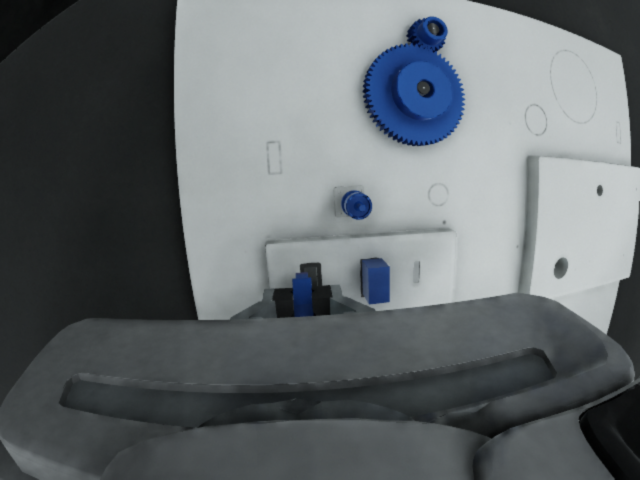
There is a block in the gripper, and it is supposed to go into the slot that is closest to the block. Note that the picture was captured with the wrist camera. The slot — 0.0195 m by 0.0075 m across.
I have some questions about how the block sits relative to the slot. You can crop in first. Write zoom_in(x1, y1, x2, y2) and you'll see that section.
zoom_in(280, 230, 380, 330)
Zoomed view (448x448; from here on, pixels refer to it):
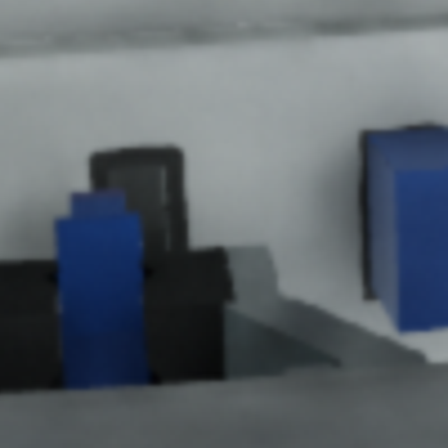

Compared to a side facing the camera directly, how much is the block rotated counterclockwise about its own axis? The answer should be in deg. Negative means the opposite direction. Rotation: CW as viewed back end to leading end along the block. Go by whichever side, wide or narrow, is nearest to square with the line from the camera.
2

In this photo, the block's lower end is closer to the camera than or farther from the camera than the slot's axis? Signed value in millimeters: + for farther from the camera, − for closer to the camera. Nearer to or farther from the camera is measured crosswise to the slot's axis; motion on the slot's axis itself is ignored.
-2

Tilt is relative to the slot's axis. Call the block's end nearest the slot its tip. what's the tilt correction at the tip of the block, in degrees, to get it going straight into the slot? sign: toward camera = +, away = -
-7°

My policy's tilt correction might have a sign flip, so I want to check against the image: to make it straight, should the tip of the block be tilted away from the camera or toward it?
The tip should be tilted away from the camera.

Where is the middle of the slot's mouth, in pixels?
[141, 237]

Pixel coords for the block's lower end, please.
[102, 258]

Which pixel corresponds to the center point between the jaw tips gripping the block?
[103, 307]

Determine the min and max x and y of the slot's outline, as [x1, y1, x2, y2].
[107, 164, 173, 308]

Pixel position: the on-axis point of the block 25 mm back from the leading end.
[106, 365]

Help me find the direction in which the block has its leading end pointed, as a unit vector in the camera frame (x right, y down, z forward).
[-0.06, -0.32, 0.94]

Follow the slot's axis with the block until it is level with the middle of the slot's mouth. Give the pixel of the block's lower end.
[100, 230]

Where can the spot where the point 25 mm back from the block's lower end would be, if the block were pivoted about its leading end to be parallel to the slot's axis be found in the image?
[108, 341]

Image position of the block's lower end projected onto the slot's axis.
[145, 266]

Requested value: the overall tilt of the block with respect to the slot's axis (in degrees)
7°
